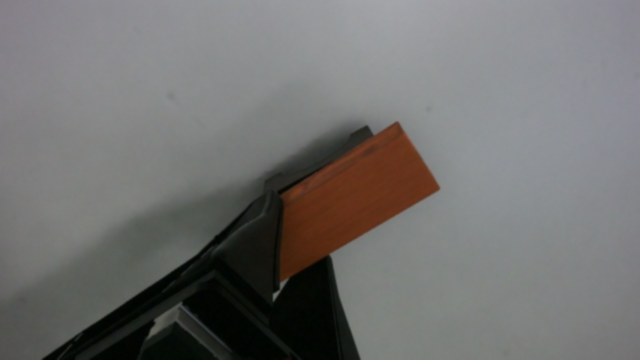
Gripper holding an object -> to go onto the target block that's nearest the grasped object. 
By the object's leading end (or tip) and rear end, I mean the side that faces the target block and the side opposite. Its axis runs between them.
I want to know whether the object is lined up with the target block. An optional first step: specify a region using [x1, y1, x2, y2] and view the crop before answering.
[190, 50, 500, 360]
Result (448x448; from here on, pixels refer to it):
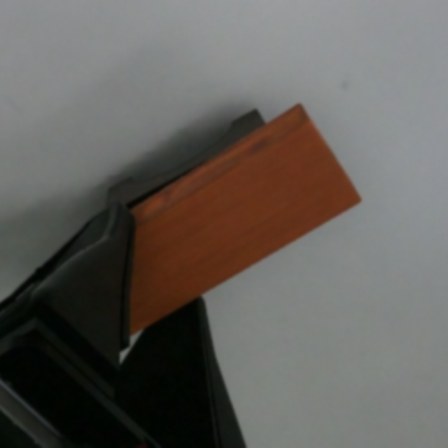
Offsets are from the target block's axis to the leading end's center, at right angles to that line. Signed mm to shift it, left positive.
-3.3 mm
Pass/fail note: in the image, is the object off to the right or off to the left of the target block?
Off to the left
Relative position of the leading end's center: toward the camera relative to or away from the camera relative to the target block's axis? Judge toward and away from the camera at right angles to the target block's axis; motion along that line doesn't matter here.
toward
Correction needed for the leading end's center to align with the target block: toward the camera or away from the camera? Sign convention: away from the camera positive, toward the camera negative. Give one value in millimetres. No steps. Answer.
2.6
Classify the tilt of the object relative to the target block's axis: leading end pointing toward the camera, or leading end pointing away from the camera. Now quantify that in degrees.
9° toward
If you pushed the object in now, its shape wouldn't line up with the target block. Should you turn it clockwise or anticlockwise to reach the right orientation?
Turn it clockwise.
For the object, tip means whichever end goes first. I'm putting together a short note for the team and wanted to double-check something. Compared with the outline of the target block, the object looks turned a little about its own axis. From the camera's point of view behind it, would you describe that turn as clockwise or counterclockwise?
Counterclockwise
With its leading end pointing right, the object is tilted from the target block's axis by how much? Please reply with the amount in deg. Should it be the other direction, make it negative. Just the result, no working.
1
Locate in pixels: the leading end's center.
(196, 220)
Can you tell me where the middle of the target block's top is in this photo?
(205, 212)
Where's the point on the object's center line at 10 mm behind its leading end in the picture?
(197, 237)
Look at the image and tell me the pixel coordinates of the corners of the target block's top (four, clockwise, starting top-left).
(99, 217), (269, 126), (311, 207), (147, 292)
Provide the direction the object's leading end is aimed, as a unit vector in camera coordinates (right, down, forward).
[-0.04, -0.46, 0.89]
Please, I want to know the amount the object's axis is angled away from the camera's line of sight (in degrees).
30
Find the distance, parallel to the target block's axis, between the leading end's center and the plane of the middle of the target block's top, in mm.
12.1 mm
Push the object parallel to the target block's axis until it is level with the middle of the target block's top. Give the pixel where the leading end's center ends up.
(194, 206)
